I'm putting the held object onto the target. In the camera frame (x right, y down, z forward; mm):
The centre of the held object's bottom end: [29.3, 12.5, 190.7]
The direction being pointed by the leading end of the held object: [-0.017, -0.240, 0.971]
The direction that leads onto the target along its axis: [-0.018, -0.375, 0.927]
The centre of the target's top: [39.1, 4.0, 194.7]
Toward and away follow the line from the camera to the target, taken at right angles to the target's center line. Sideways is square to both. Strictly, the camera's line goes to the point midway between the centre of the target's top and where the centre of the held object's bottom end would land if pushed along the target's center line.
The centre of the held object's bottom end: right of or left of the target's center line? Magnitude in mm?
Left, 12 mm
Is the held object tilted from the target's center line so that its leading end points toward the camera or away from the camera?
Away
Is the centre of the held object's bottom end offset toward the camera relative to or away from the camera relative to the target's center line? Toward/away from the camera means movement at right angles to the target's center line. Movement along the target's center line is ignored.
Away
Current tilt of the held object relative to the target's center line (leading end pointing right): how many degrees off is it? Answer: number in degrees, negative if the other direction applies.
-3
